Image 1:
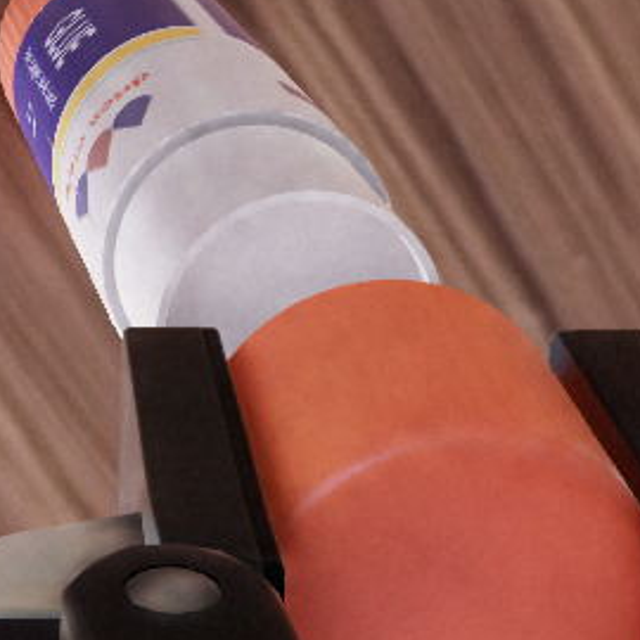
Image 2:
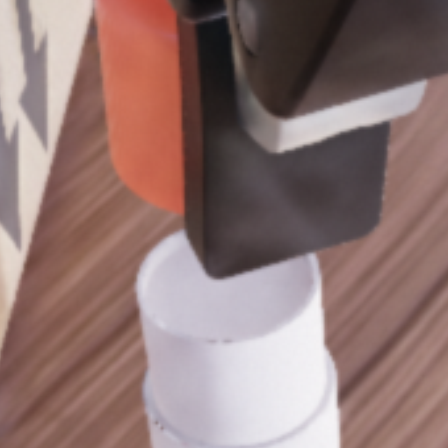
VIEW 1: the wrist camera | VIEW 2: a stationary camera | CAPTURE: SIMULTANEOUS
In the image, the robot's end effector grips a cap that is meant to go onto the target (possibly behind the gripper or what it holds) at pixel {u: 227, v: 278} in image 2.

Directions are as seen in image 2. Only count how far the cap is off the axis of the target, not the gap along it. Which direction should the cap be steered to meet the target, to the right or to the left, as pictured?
It should be steered to the left.
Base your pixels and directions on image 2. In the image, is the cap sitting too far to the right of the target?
Yes
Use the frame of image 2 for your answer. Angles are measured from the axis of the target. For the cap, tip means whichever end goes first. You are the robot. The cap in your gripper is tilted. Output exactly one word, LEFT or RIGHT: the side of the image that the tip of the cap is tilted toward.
LEFT
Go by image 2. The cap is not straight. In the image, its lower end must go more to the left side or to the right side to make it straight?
right
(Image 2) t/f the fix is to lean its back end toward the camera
false
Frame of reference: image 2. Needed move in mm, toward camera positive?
1.0 mm
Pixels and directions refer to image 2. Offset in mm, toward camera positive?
-1.0 mm
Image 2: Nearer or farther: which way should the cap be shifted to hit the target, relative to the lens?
Nearer
